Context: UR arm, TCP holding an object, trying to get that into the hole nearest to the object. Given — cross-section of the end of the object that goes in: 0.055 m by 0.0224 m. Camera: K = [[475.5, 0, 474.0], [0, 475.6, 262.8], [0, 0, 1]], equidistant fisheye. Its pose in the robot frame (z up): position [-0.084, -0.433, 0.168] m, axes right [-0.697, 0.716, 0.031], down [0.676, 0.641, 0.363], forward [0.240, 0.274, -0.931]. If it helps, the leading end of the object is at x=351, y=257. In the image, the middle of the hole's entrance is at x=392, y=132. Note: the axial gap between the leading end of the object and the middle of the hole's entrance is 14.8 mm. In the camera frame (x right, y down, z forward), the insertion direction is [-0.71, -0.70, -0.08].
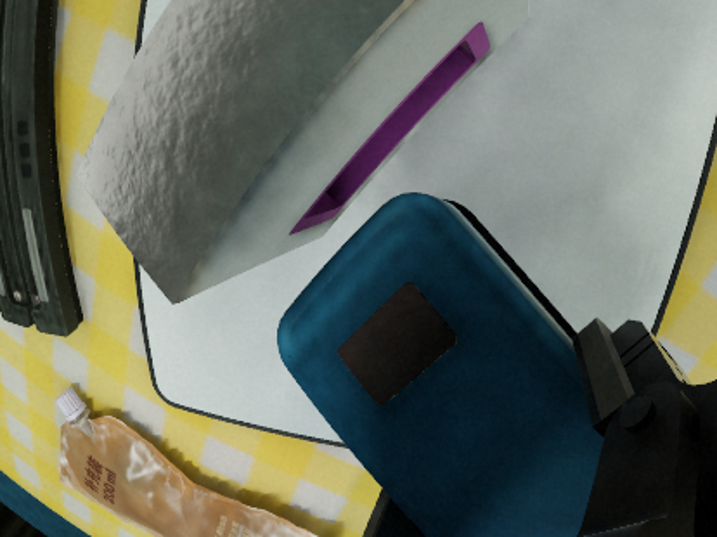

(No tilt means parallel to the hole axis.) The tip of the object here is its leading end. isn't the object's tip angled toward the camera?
no
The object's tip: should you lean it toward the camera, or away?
toward
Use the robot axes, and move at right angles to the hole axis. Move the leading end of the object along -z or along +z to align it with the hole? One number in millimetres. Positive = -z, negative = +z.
9.6
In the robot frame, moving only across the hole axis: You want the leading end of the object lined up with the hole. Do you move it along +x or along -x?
-x
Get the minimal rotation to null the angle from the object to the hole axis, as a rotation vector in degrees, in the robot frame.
[-13, 0, 1]
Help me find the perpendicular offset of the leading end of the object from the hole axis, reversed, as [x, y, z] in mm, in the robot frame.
[-26.5, 2.0, -9.6]
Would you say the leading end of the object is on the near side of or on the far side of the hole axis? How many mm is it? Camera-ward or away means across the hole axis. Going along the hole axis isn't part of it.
1.8 mm to the near side
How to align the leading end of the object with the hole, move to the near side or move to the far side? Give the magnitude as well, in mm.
1.8 mm to the far side
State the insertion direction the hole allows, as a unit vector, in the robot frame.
[0.00, -0.98, -0.20]
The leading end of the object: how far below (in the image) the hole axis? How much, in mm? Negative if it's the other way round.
28.2
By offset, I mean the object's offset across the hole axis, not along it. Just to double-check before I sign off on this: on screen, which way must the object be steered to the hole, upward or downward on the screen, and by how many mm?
Upward, 28.2 mm
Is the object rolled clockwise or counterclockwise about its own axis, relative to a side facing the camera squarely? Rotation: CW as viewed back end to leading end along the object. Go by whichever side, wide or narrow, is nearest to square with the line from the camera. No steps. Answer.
counterclockwise
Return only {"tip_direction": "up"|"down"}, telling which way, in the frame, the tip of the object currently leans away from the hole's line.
{"tip_direction": "up"}
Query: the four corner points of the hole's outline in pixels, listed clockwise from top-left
x=465, y=38, x=477, y=59, x=340, y=207, x=303, y=219
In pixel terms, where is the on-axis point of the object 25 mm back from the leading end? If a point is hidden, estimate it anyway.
x=417, y=339
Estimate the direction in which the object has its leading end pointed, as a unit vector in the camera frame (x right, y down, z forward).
[-0.65, -0.75, 0.14]
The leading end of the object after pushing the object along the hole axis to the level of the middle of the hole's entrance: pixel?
x=309, y=214
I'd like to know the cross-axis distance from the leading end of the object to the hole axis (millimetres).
28.3
